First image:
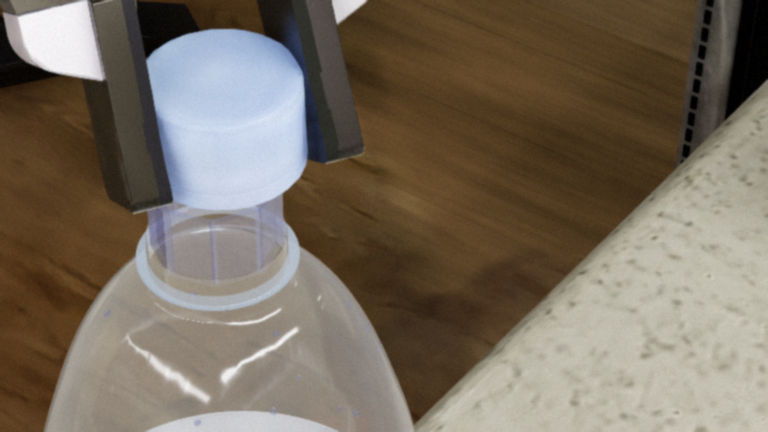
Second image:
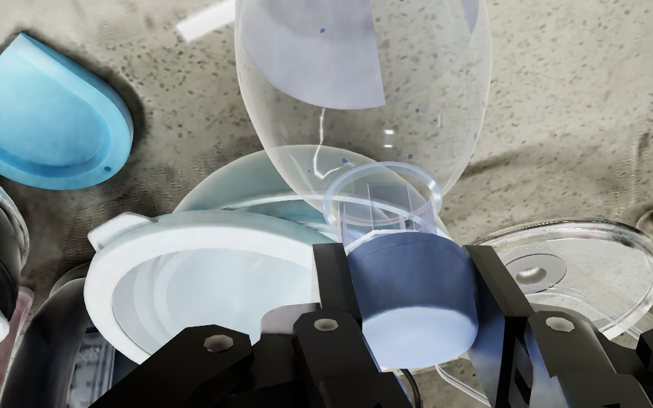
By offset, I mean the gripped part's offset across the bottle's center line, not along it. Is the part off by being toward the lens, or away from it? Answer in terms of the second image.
Toward the lens, 1 mm.
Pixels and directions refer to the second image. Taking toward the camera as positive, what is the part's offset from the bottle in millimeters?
1 mm
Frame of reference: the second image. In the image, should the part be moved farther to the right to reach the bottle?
No
